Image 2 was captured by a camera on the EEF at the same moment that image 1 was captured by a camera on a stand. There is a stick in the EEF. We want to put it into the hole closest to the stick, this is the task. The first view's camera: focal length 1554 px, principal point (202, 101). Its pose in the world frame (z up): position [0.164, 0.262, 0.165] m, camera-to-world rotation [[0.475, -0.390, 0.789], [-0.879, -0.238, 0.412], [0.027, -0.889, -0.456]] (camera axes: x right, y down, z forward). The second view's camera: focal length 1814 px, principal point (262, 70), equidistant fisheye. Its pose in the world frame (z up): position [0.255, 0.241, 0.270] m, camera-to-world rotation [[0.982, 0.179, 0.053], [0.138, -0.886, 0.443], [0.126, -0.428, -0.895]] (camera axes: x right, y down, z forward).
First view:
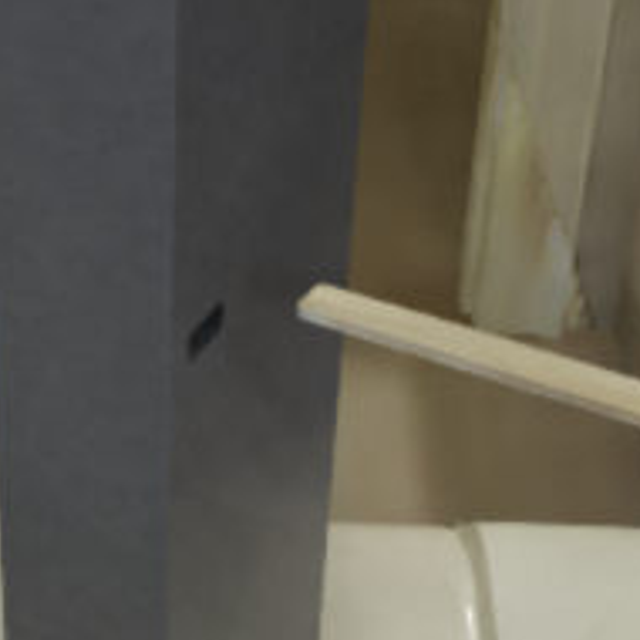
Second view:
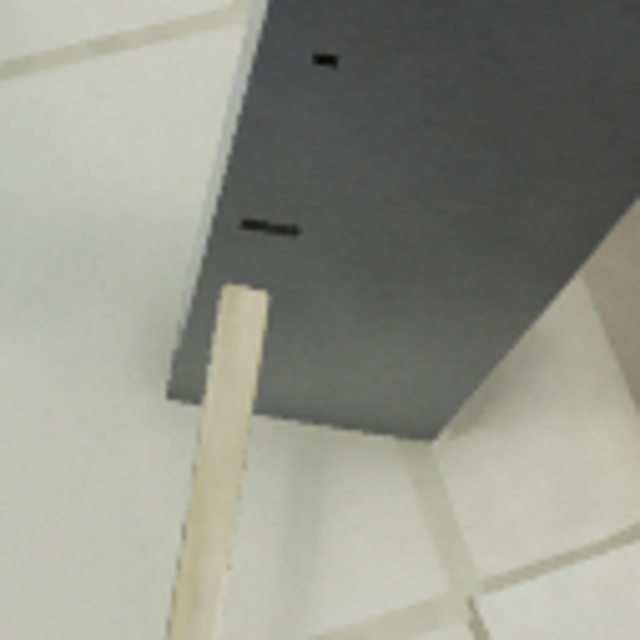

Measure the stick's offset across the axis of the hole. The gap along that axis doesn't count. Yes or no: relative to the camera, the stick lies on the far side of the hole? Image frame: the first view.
No
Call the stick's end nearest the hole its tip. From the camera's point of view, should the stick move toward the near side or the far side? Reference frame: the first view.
Toward the far side.
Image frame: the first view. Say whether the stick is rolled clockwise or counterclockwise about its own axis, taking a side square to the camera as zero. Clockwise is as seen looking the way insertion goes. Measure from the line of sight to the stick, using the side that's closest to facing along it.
counterclockwise
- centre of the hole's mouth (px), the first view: (205, 332)
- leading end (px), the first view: (307, 299)
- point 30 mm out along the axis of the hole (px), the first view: (516, 438)
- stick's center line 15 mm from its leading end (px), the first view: (472, 355)
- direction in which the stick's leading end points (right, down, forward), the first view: [-0.87, -0.25, 0.41]
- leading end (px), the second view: (245, 289)
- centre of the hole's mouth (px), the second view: (269, 228)
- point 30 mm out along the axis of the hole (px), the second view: (231, 482)
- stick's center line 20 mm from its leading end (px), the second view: (216, 469)
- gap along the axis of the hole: 10.9 mm
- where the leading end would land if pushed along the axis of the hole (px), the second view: (260, 196)
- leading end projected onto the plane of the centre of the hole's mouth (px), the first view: (196, 263)
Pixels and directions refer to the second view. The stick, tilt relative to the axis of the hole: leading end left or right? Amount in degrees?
1 deg right
